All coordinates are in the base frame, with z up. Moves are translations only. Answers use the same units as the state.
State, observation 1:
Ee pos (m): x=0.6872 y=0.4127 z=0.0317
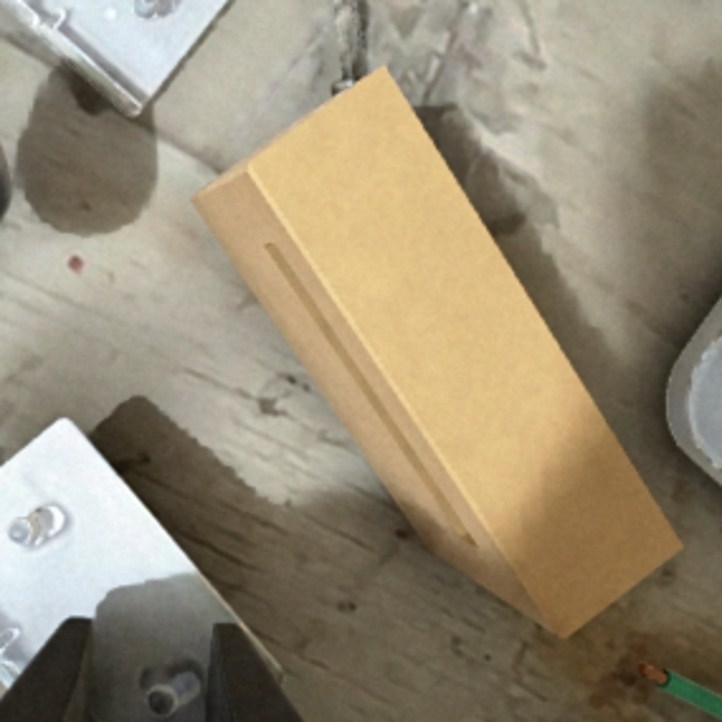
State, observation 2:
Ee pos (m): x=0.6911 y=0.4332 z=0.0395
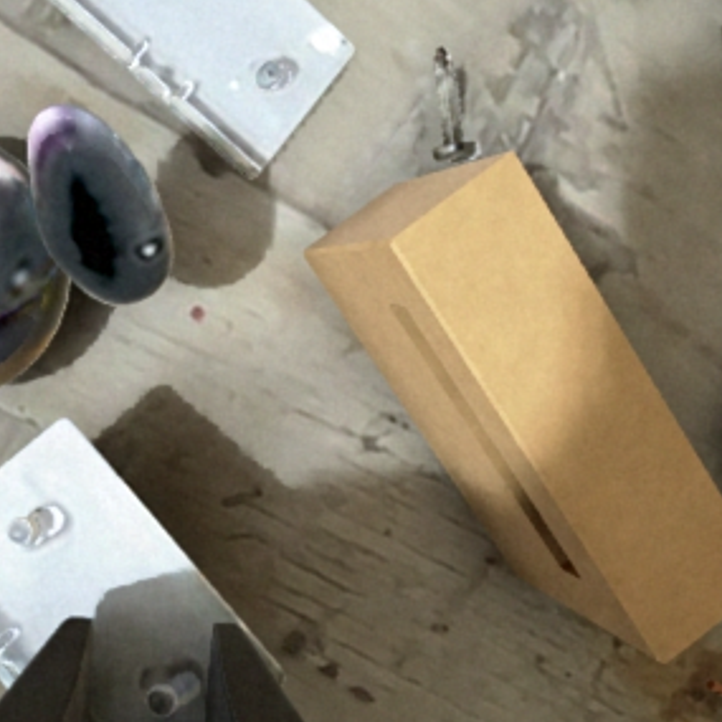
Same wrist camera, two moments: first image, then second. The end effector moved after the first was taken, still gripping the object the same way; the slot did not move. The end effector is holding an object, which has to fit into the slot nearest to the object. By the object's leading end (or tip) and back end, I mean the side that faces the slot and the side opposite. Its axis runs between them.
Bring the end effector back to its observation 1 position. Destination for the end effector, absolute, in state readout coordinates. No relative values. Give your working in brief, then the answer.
Now at x=0.6911 y=0.4332 z=0.0395
Move by x=-0.0039 y=-0.0205 z=-0.0078
x: 0.6911 - 0.0039 = 0.6872
y: 0.4332 - 0.0205 = 0.4127
z: 0.0395 - 0.0078 = 0.0317
Final answer: x=0.6872 y=0.4127 z=0.0317
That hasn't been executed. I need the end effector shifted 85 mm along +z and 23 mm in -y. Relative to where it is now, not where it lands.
x=0.0000 y=-0.0230 z=0.0850
